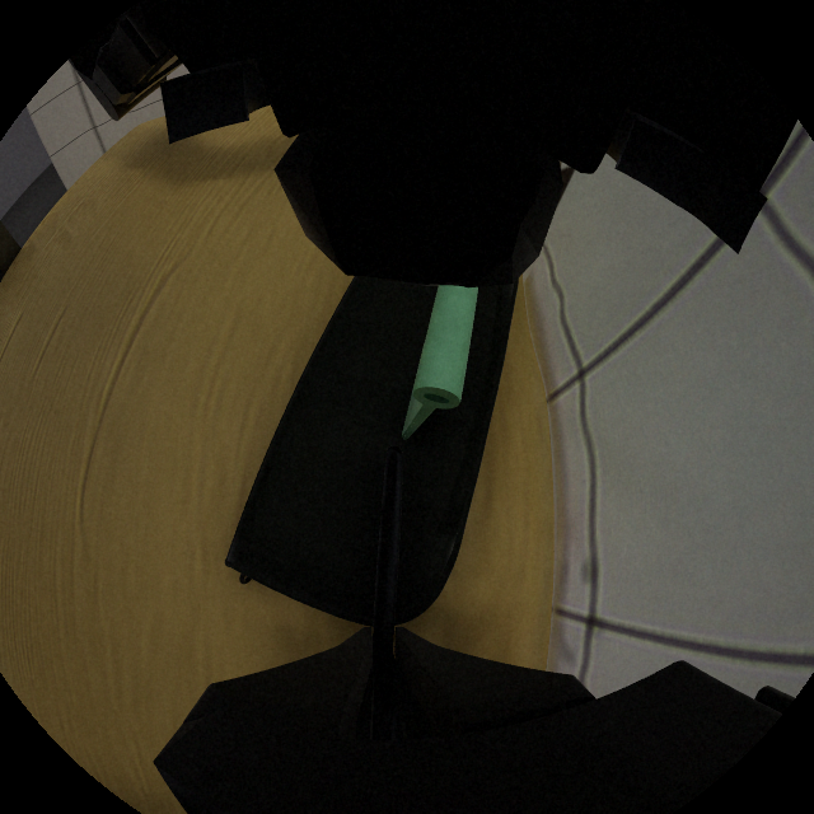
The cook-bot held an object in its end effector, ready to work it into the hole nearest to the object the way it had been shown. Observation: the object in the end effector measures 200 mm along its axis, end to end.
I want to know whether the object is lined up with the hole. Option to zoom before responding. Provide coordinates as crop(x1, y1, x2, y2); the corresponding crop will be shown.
crop(310, 340, 540, 570)
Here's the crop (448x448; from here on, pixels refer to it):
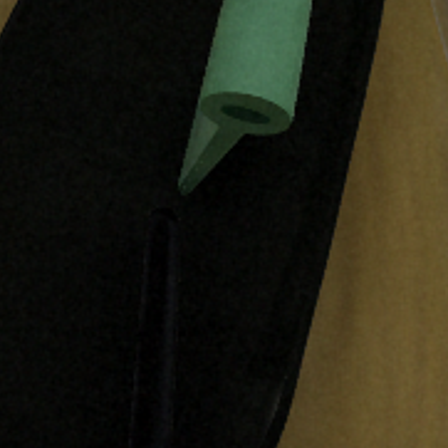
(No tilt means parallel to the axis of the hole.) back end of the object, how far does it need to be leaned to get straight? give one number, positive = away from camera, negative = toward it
-17°
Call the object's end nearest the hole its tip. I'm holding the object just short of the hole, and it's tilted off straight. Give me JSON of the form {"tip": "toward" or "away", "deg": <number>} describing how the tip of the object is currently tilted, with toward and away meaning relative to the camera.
{"tip": "toward", "deg": 17}
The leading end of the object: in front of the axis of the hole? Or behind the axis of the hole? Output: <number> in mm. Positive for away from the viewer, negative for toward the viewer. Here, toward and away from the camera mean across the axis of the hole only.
10.3
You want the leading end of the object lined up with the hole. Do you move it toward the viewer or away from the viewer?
toward
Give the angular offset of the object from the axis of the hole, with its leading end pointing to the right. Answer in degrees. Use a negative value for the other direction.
-9
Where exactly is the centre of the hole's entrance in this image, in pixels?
(245, 114)
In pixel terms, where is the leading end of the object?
(164, 207)
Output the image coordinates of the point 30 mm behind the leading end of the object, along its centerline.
(150, 400)
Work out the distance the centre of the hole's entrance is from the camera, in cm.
9.2 cm
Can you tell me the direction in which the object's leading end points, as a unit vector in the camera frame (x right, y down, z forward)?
[0.07, -0.99, 0.10]
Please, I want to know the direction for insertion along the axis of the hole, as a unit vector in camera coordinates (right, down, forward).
[0.22, -0.90, 0.38]
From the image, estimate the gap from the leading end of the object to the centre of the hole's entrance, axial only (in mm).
12.9 mm
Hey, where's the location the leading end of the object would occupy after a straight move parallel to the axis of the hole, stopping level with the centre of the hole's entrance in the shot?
(184, 128)
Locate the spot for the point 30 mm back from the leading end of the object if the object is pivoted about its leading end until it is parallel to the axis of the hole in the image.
(115, 404)
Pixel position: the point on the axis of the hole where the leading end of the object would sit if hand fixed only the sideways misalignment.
(226, 200)
